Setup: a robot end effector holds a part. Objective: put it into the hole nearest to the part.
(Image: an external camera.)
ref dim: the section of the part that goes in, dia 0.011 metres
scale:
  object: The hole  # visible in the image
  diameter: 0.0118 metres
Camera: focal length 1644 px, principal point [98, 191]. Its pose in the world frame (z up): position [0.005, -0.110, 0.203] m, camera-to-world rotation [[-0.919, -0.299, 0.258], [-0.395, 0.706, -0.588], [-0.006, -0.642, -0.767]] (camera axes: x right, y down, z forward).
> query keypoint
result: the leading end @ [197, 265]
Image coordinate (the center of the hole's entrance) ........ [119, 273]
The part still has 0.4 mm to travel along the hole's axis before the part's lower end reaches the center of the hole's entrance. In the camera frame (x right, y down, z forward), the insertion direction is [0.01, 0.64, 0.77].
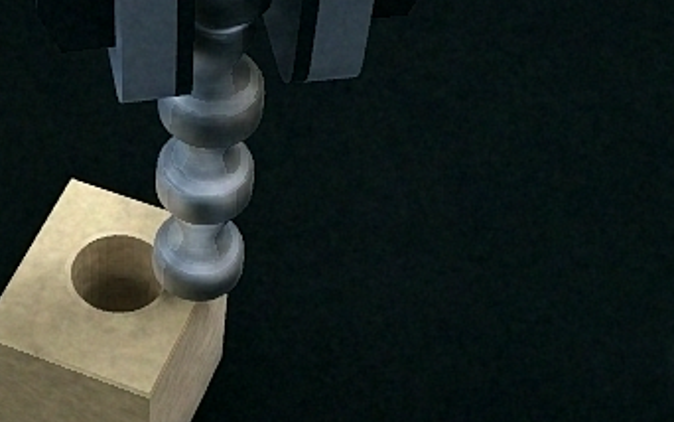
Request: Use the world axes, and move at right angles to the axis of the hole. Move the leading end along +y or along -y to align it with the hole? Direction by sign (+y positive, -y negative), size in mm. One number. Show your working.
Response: Move right ≈ -9.4 mm, along [-0.94, -0.35, 0.00]
Move farther from the camera ≈ -1.3 mm, along [0.35, -0.94, 0.00]
y: -9.4 × -0.35 + -1.3 × -0.94 = 4.5 mm
Answer: 4.5
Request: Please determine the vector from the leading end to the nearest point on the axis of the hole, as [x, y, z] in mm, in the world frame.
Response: [8.4, 4.5, 0.0]
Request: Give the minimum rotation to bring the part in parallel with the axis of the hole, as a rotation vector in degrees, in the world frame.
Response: [4, 2, 0]
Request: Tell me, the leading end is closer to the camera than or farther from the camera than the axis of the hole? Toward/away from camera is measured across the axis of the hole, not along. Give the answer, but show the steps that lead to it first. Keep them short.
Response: Leading end at [197, 265], hole at [119, 273]
Gap along the axis ≈ 0.4 mm
Pushed straight in, it lands at [197, 267]
Its miss has a component of 8.7 px farther from the camera
Scale that way ≈ 6.57 px/mm
Offset = 8.7 / 6.57 = 1.3 mm
Answer: Farther
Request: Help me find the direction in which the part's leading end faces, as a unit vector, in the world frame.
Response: [0.03, -0.07, -1.00]
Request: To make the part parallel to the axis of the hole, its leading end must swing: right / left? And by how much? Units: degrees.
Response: 0 degrees
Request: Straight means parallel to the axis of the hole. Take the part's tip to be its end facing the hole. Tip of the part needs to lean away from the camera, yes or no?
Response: No
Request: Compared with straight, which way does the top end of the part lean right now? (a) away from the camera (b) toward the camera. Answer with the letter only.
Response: b
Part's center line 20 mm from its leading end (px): [205, 166]
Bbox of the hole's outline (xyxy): [70, 234, 167, 312]
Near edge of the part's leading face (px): [196, 303]
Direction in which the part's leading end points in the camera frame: [0.00, 0.58, 0.81]
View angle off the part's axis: 33 degrees
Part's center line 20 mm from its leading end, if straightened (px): [204, 156]
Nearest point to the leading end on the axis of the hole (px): [119, 270]
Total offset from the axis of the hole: 9.5 mm
